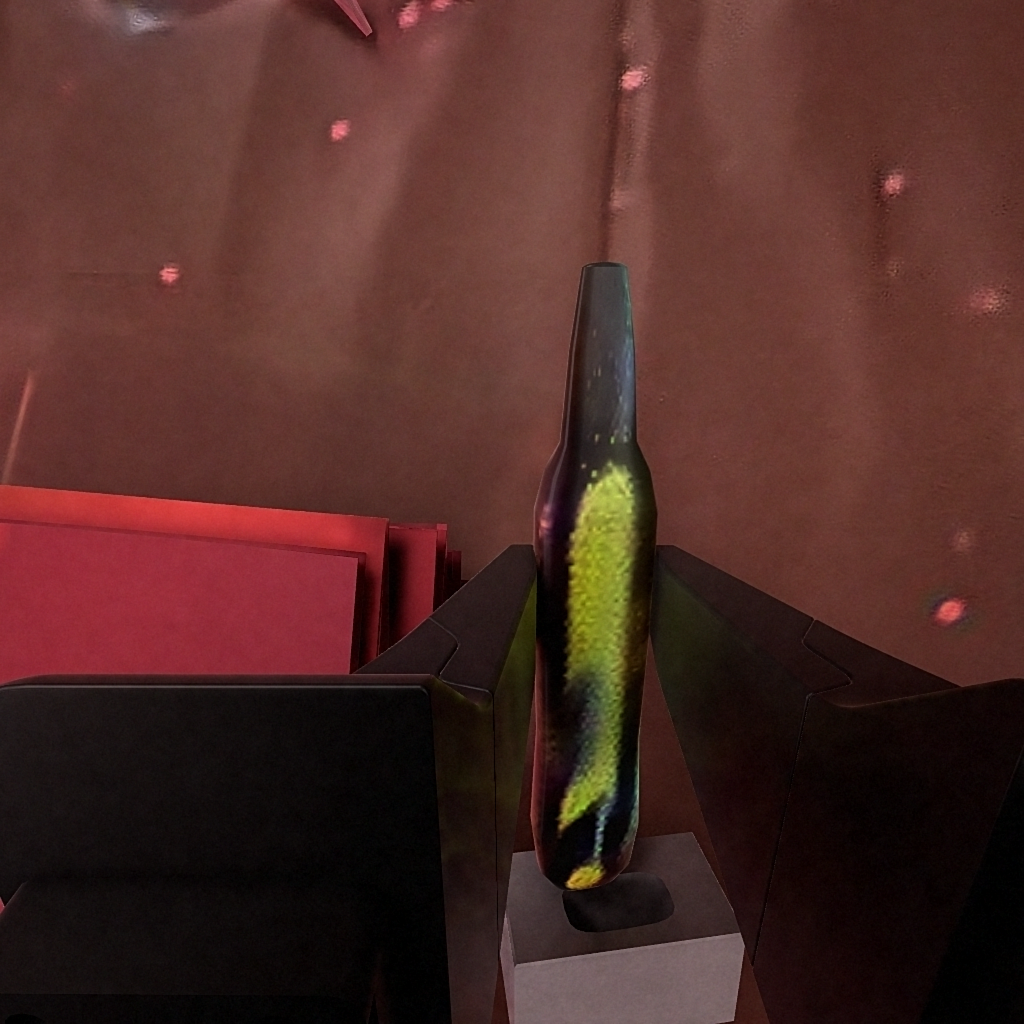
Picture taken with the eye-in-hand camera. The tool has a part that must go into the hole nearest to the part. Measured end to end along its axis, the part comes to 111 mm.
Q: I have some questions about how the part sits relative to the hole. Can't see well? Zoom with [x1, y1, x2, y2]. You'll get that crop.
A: [410, 530, 890, 1010]
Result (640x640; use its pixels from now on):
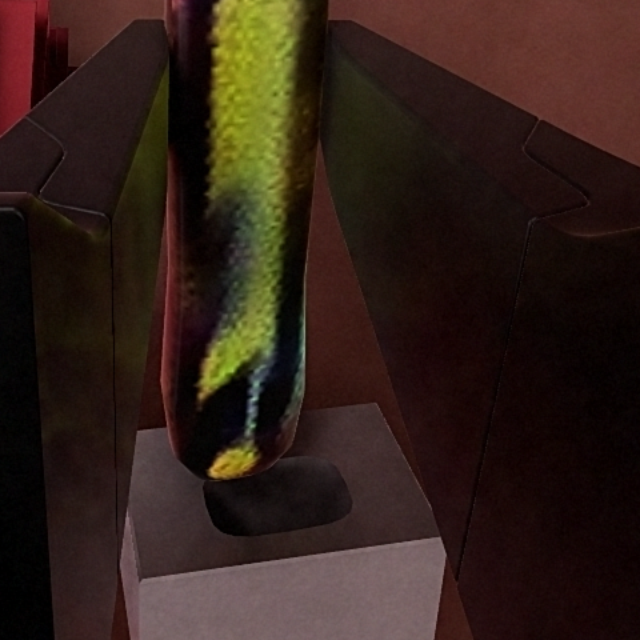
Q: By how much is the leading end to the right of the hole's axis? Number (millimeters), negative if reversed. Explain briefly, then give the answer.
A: Leading end at [228, 466], hole at [276, 494]
Gap along the axis ≈ 3.7 mm
Pushed straight in, it lands at [227, 486]
Its miss has a component of 49.5 px to the left
Scale that way ≈ 7.02 px/mm
Offset = 49.5 / 7.02 = 7.1 mm
=> -7.1
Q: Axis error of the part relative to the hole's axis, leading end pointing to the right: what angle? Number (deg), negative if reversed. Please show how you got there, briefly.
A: Leading end at [228, 466]
50 mm back along its center line: [241, 169]
If it were straight, that would be at [241, 160]
The difference has a component of 1.0 px to the right
At about 8.04 px/mm, that's 1.0 / 8.04 = 0.1 mm
Its back end leans asin(0.1 / 50) = 0° that way
=> 0
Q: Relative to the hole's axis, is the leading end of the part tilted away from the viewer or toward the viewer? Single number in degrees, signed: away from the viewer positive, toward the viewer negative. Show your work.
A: If it were straight, the part would be seen about 43° from end-on
It's seen about 41° from end-on
Its back end leans 43 - 41 = 2° toward the viewer, so its leading end points away from the viewer
=> 2
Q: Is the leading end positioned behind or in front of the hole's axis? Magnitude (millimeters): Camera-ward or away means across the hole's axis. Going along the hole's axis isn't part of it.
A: behind, 0.2 mm
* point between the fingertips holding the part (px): [223, 60]
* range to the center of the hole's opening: 15.1 cm
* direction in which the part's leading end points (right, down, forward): [0.01, 0.93, 0.36]
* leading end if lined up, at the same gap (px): [278, 474]
